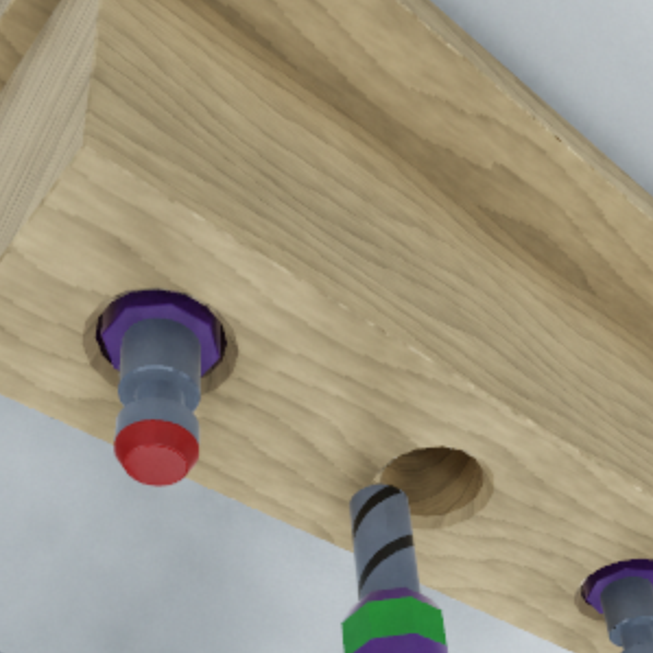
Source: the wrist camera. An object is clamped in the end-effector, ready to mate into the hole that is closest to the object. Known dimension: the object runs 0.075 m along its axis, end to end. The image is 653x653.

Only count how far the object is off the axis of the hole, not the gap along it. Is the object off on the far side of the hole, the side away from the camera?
No
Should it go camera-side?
No.
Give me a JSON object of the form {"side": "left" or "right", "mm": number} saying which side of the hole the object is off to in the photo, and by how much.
{"side": "left", "mm": 8.6}
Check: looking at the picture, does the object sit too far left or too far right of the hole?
Too far left
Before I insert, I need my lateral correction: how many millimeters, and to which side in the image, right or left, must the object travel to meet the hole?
8.6 mm, right
